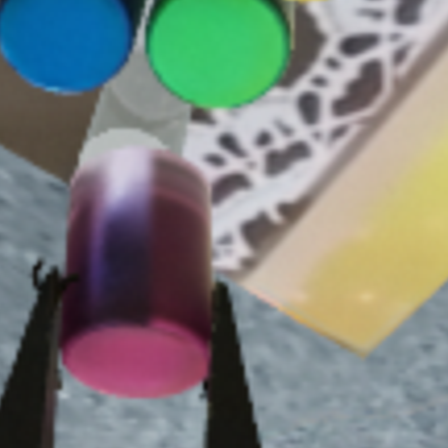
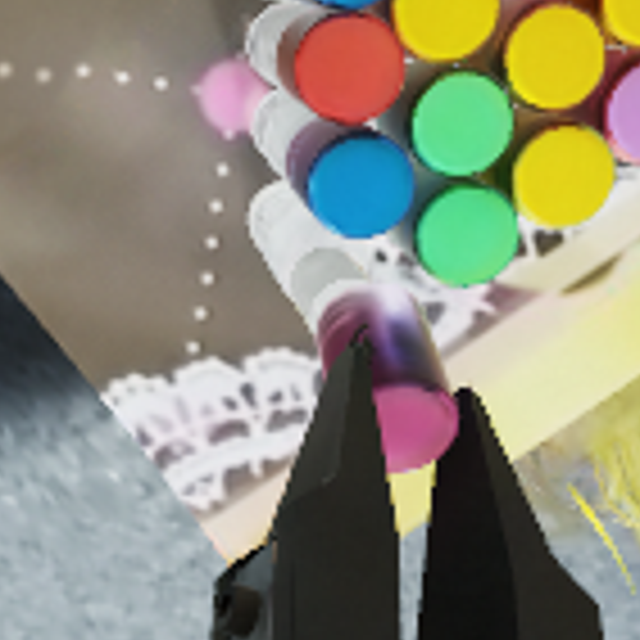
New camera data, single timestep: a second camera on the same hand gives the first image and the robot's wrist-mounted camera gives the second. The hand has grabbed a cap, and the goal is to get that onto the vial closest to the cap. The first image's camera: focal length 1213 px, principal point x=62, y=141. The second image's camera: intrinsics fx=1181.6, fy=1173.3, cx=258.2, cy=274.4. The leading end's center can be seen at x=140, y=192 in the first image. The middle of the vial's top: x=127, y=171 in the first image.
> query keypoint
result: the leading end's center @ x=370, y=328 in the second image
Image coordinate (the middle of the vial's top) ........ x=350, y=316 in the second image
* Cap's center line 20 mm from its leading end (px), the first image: x=136, y=335
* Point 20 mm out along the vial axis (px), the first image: x=102, y=267
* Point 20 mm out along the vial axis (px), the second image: x=378, y=356
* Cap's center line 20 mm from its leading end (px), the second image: x=394, y=414
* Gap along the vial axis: 5.2 mm
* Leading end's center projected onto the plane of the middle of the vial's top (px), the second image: x=363, y=319
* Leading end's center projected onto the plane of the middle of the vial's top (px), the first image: x=145, y=169
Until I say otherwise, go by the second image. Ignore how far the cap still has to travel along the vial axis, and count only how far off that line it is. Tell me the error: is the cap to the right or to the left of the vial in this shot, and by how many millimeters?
To the right, 2.2 millimeters
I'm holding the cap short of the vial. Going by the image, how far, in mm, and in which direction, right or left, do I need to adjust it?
2.2 mm, left
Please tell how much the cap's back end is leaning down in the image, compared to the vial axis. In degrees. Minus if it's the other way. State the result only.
19.1
